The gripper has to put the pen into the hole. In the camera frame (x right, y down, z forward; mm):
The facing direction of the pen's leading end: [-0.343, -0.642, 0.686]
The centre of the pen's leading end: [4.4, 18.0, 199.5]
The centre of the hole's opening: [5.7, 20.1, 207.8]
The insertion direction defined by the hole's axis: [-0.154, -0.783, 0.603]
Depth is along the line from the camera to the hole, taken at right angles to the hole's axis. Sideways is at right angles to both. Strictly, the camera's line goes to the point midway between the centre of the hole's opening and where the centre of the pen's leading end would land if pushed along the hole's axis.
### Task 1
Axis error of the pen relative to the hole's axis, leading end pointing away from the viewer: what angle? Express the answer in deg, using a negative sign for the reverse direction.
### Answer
7
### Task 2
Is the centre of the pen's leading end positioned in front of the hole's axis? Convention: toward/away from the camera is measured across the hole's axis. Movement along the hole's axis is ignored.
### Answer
yes
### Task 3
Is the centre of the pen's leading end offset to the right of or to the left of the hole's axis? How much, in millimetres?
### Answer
left, 0.8 mm
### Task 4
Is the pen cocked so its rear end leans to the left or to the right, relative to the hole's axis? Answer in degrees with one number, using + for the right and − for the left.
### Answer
12
